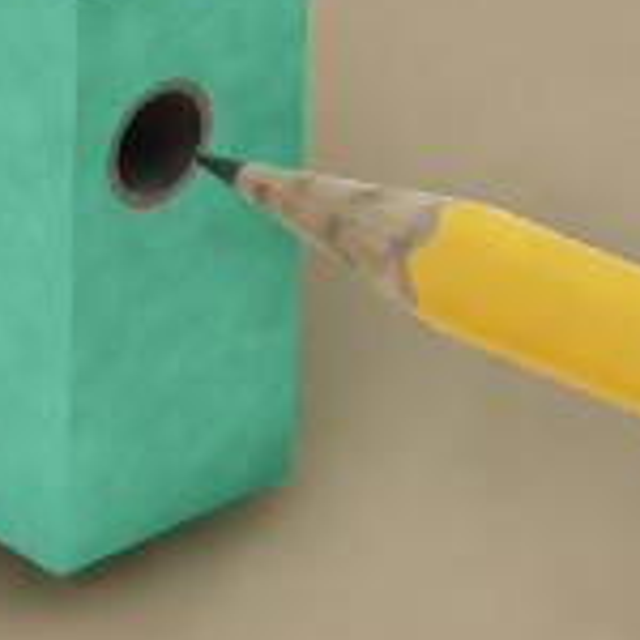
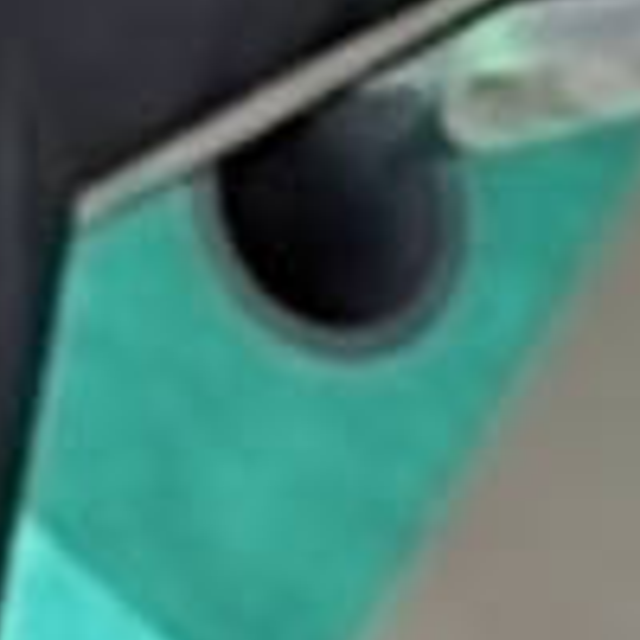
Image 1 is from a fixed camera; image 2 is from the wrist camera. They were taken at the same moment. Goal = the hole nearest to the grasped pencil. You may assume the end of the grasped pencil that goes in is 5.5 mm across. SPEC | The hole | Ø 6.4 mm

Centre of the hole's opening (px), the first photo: [159, 143]
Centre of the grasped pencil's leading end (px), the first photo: [197, 158]
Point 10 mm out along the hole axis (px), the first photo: [282, 212]
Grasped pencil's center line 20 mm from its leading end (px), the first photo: [457, 265]
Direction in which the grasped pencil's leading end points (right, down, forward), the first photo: [-0.72, -0.31, 0.62]
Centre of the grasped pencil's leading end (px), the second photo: [391, 160]
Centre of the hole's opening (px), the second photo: [330, 199]
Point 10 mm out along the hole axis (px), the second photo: [580, 52]
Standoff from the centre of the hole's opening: 2.9 mm
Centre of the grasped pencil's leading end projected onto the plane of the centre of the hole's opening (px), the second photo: [319, 202]
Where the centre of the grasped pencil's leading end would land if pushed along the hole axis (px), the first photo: [162, 138]
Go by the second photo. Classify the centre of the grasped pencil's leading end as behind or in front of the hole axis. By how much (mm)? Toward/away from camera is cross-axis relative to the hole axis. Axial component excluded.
In front, 0.3 mm
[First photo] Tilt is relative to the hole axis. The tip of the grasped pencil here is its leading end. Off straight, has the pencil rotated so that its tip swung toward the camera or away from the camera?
Away from the camera
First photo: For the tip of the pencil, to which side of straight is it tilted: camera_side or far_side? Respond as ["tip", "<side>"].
["tip", "far_side"]
